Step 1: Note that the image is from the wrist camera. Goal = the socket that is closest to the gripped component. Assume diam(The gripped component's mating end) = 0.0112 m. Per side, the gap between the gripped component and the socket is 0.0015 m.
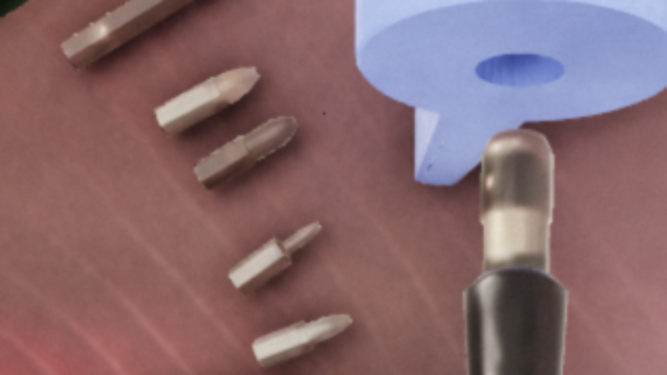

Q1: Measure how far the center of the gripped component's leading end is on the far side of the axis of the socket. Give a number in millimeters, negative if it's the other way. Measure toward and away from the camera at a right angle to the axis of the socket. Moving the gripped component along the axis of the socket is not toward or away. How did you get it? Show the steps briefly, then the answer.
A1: Leading end at x=517, y=142, socket at x=519, y=70
Gap along the axis ≈ 11.7 mm
Pushed straight in, it lands at x=520, y=61
Its miss has a component of 9.6 px nearer to the camera
Scale that way ≈ 2.43 px/mm
Offset = 9.6 / 2.43 = 4.0 mm
=> -4.0

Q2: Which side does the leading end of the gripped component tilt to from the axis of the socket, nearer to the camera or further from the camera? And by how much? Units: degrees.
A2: 10° further

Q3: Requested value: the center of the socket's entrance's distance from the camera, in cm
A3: 16.2 cm

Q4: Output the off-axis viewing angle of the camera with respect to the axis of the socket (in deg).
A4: 71

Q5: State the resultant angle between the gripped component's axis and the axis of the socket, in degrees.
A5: 10
